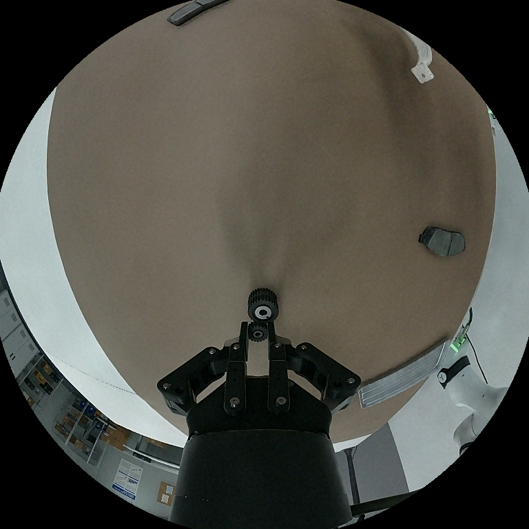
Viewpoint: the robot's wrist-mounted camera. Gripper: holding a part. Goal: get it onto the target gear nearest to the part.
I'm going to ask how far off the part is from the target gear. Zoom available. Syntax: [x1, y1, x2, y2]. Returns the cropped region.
[210, 280, 310, 380]
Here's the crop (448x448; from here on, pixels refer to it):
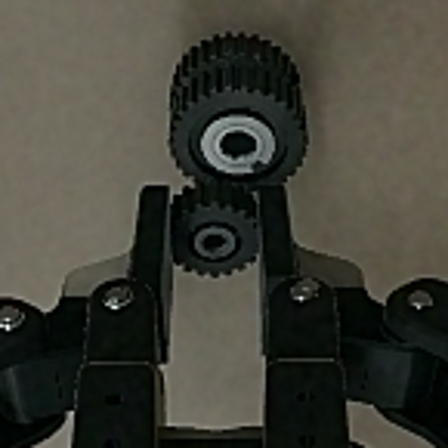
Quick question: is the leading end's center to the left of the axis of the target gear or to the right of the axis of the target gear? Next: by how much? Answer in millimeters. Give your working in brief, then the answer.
Leading end at (213, 216), target gear at (238, 145)
Gap along the axis ≈ 10.1 mm
Pushed straight on, it lands at (214, 189)
Its miss has a component of 21.2 px to the left
Scale that way ≈ 4.25 px/mm
Offset = 21.2 / 4.25 = 5.0 mm
Final answer: Left, 5.0 mm
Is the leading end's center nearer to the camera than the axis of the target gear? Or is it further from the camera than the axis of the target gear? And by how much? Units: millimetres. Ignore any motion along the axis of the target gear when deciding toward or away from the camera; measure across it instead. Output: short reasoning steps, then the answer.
Leading end at (213, 216), target gear at (238, 145)
Gap along the axis ≈ 10.1 mm
Pushed straight on, it lands at (214, 189)
Its miss has a component of 44.6 px further from the camera
Scale that way ≈ 3.28 px/mm
Offset = 44.6 / 3.28 = 13.6 mm
Final answer: Further, 13.6 mm
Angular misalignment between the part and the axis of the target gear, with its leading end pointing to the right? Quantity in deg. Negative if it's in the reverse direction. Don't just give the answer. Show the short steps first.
Leading end at (213, 216)
10 mm back along its center line: (214, 243)
If it were straight, that would be at (211, 246)
The difference has a component of 3.2 px to the right
At about 4.54 px/mm, that's 3.2 / 4.54 = 0.7 mm
Its rear end leans asin(0.7 / 10) = 4° that way, so its leading end points to the left
Final answer: -4
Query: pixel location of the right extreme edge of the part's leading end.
(261, 216)
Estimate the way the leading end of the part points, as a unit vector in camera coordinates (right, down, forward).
[-0.07, -0.31, 0.95]
